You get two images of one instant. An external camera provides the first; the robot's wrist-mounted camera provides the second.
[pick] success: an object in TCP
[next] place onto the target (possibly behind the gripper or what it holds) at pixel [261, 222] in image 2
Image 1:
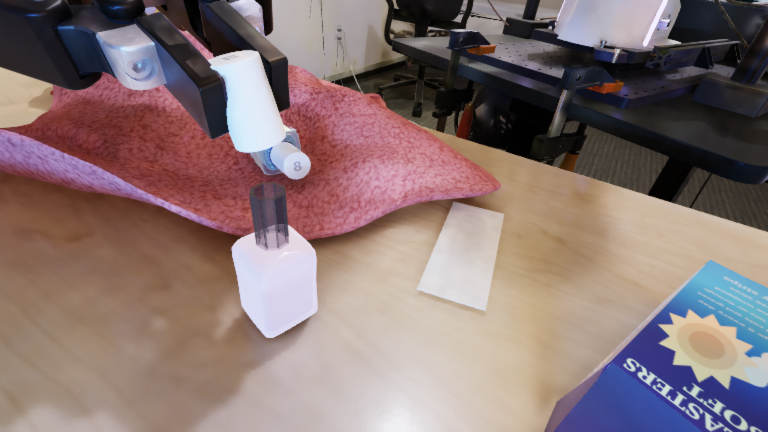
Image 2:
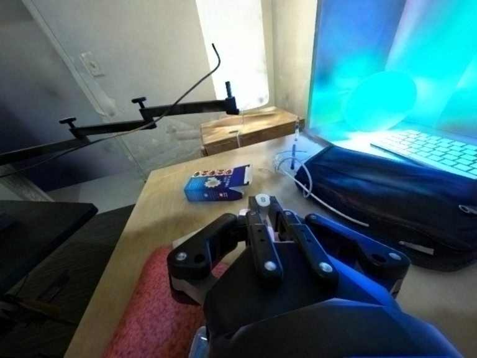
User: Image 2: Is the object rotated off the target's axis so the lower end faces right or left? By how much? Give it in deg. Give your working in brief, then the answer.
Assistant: Lower end at [260, 214]
20 mm back along its center line: [262, 203]
If it were straight, that would be at [258, 202]
The difference has a component of 3.5 px right
At about 0.92 px/mm, that's 3.5 / 0.92 = 3.8 mm
Its rear end leans asin(3.8 / 20) = 11° that way, so its lower end points left
Answer: Left, 11°
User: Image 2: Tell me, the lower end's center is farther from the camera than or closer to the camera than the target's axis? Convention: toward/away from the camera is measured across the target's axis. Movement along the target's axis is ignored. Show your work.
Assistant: Image 2: lower end at [260, 214], target at [261, 222]
Image 1: lower end at [261, 140], target at [267, 190]
Let g be the gap along the axis, d the offset away from image 2's camera, and s the offset to the right in image 2
s ≈ -0.9 mm
In image 2 it looks 9.4 mm out along the axis: 0.61 g + 0.79 d = 9.4
In image 1 it looks 17.6 mm out along the axis: 0.86 g - 0.46 d - 0.23 s = 17.6
Solving: g = 18.8 mm, d = -2.6 mm
Answer: Closer
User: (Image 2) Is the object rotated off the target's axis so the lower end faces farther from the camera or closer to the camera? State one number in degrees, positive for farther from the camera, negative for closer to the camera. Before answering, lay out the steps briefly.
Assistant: Lower end at [260, 214]
20 mm back along its center line: [262, 203]
If it were straight, that would be at [258, 202]
The difference has a component of 1.8 px closer to the camera
At about 0.66 px/mm, that's 1.8 / 0.66 = 2.7 mm
Its rear end leans asin(2.7 / 20) = 8° that way, so its lower end points farther from the camera
Answer: 8
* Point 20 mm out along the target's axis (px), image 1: [262, 140]
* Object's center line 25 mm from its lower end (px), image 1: [233, 66]
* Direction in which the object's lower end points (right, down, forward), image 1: [0.14, 0.79, 0.60]
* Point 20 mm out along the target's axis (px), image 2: [260, 211]
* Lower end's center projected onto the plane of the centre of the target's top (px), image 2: [261, 224]
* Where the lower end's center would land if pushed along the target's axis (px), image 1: [266, 187]
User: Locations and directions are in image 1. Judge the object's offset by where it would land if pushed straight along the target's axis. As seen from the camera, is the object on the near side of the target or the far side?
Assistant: far
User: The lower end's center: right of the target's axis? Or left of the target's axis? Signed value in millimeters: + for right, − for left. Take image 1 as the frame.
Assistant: -0.4
